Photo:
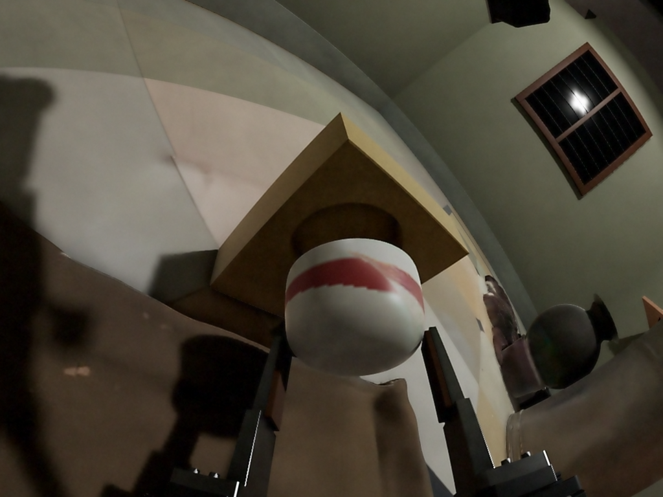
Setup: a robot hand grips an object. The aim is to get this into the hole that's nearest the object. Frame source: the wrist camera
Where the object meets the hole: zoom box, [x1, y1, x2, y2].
[170, 150, 470, 450]
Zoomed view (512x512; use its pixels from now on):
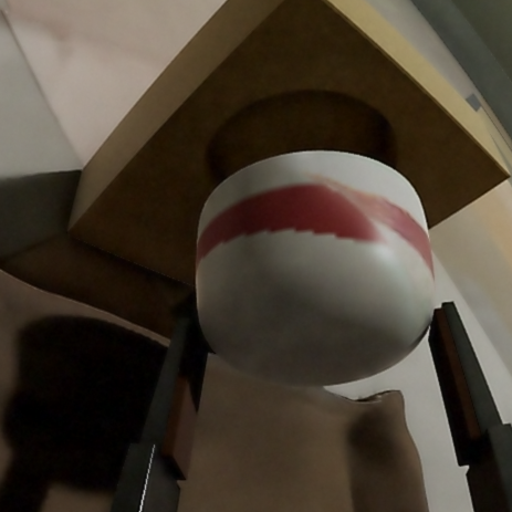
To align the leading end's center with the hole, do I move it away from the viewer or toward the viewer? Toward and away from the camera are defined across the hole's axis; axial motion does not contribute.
Away
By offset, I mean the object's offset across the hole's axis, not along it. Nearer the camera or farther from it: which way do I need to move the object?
Farther from it.
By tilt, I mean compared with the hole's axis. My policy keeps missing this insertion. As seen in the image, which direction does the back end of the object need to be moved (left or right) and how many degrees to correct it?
Right, 3 degrees
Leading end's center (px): [311, 229]
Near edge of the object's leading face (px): [299, 150]
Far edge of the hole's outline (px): [310, 226]
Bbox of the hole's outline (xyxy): [202, 90, 398, 228]
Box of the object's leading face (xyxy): [200, 149, 420, 284]
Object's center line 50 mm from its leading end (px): [320, 365]
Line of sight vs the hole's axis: 47°
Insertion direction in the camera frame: [-0.07, -0.72, 0.69]
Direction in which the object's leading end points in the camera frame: [-0.01, -0.72, 0.69]
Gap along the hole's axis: 32 mm
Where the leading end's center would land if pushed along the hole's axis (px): [301, 162]
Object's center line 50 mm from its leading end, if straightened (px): [330, 364]
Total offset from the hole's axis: 3 mm
